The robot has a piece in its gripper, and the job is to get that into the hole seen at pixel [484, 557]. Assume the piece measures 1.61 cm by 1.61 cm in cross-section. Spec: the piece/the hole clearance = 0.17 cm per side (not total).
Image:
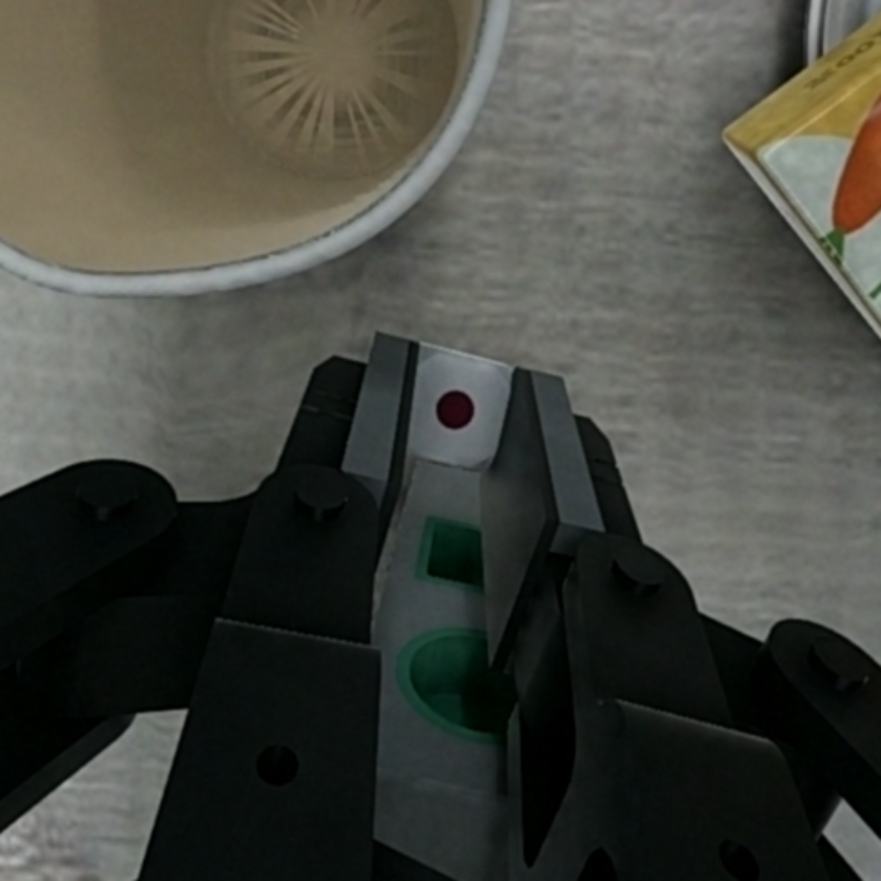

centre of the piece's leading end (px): (436, 453)
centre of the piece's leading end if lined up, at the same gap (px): (509, 434)
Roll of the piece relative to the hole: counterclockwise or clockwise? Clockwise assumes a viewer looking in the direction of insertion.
counterclockwise
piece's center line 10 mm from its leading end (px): (451, 390)
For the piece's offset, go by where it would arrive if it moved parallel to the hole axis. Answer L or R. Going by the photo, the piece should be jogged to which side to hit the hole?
R
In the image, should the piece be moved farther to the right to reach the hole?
Yes
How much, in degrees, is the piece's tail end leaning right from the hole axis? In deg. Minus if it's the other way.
3
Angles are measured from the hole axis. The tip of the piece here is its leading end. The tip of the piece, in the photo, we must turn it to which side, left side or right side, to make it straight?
right
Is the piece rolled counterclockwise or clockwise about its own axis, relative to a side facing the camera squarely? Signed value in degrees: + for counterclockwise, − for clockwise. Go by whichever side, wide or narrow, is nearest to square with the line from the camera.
8
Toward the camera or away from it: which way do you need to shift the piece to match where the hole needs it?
Away
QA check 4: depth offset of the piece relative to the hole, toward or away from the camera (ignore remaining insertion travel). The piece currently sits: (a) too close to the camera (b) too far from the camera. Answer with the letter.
a
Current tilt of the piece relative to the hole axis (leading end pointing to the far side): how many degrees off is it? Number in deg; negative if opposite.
-14
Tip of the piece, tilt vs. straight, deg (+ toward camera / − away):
14°
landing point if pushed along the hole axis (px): (410, 590)
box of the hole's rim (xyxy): [425, 521, 541, 599]
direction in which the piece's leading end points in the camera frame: [-0.25, 0.96, -0.10]
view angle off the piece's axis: 81 degrees
